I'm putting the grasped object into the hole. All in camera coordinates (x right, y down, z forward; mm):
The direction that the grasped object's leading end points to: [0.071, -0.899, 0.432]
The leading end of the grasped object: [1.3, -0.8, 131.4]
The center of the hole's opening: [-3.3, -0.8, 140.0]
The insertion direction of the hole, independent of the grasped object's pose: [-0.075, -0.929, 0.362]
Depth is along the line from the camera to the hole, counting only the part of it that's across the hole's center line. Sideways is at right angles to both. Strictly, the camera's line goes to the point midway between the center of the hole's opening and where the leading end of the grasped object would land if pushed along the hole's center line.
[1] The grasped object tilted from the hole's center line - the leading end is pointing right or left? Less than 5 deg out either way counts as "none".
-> right
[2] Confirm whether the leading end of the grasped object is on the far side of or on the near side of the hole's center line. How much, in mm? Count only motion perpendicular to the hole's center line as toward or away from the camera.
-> near side, 8 mm
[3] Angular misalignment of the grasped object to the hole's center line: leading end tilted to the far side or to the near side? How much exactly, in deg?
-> far side, 4.6 deg
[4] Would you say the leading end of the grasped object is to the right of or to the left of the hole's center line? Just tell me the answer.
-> right
